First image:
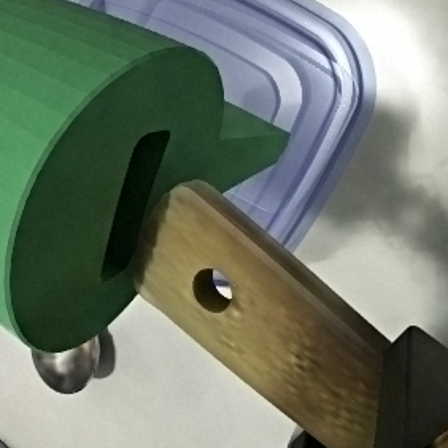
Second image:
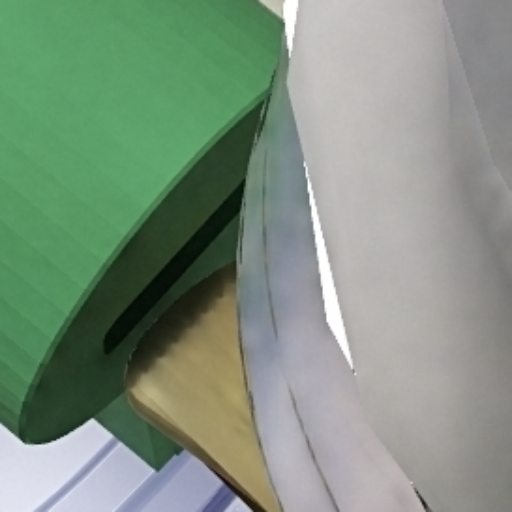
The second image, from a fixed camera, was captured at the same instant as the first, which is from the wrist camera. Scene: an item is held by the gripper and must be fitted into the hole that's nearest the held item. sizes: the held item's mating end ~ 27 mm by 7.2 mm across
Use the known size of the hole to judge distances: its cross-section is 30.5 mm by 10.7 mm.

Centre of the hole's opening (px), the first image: (131, 208)
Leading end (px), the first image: (150, 224)
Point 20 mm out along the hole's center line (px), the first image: (220, 260)
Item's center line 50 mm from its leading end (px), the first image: (350, 393)
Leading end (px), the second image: (179, 302)
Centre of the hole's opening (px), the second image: (185, 257)
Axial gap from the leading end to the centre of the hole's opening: 2.3 mm
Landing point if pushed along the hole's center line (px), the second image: (166, 291)
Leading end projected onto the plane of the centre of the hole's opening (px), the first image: (141, 218)
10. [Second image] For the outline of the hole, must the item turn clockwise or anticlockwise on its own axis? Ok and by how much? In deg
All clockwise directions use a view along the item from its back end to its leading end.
0°
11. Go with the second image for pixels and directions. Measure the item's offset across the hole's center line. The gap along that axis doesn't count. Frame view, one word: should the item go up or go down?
up
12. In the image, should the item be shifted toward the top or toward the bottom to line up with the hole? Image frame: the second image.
Toward the top
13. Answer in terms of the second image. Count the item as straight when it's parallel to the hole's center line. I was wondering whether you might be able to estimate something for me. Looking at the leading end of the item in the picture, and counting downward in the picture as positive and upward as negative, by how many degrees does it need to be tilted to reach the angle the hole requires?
+5°
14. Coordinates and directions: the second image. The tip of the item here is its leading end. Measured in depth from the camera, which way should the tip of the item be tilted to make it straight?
Toward the camera
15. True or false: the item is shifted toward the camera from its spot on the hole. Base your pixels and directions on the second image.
False
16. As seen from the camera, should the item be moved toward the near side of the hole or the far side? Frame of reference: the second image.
near
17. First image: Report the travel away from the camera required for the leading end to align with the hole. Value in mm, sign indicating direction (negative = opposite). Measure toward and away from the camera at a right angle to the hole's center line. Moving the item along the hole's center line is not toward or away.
-6.1
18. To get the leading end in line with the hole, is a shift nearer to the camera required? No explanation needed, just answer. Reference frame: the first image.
Yes
